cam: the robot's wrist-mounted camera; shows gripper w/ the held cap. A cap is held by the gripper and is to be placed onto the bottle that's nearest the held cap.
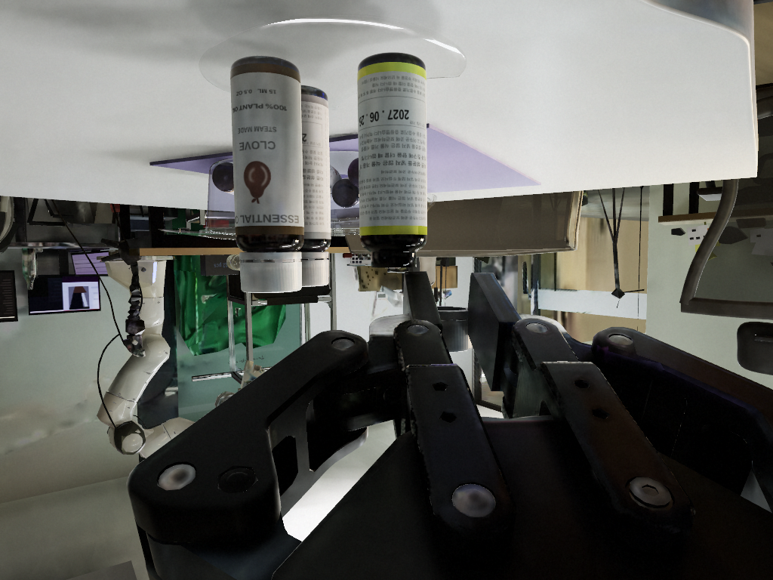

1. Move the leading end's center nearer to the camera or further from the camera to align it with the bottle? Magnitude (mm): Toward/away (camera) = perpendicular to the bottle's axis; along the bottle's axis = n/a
Can't tell exactly from this view: somewhere between 2 mm nearer and 25 mm further. I'd look again from closer, or from another side.
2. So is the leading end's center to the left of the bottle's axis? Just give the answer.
No
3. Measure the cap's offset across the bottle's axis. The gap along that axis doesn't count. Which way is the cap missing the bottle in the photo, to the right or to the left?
It's missing it to the right.
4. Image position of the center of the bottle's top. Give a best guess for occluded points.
(393, 267)
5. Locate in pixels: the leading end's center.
(442, 308)
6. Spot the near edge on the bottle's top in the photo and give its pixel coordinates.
(392, 267)
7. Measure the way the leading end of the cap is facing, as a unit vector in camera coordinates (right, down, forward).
[0.01, -1.00, -0.05]
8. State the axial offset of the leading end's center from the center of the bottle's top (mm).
15 mm
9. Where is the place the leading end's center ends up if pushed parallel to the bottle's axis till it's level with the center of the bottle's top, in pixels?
(442, 266)
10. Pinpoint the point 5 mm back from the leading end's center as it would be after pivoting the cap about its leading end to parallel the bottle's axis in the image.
(442, 322)
